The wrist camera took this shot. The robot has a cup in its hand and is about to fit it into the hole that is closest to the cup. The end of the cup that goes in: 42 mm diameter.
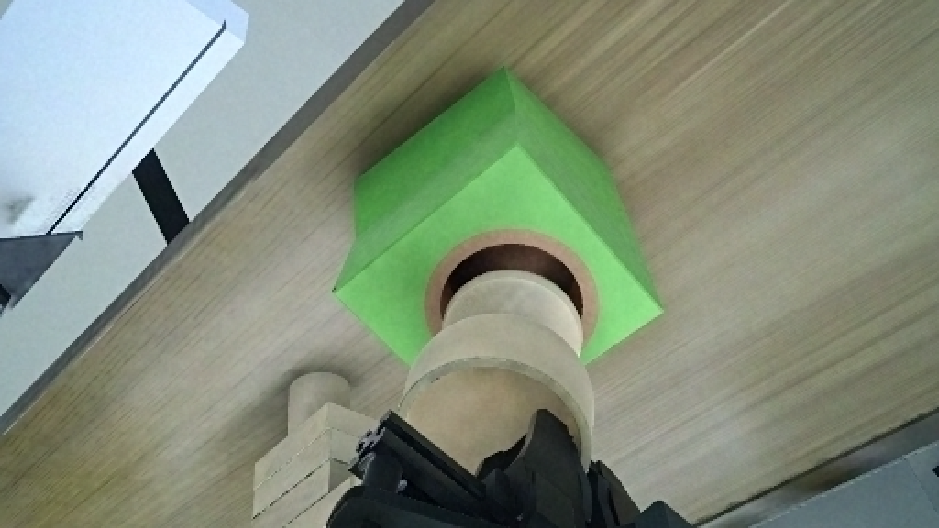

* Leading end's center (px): x=511, y=333
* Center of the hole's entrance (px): x=511, y=308
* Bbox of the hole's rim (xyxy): [440, 243, 582, 368]
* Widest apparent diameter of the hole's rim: 143 px
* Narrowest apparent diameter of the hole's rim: 125 px
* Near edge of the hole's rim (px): x=510, y=243
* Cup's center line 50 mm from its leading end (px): x=494, y=429
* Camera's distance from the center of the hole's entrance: 23.4 cm
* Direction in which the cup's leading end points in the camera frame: [0.13, -0.38, 0.92]
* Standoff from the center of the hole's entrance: 0.43 cm
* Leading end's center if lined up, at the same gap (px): x=511, y=315
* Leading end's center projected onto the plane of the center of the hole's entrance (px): x=511, y=326
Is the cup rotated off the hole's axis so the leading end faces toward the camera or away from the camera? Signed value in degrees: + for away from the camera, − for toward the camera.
3
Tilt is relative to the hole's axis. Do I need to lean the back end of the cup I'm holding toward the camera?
No.
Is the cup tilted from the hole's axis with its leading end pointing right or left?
Right
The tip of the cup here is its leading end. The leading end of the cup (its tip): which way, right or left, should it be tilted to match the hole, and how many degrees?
Left, 5°
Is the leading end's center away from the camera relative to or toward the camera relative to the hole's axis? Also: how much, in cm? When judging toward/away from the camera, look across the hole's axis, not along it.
Away, 0.60 cm
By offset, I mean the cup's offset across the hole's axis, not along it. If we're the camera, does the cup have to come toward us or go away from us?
toward us
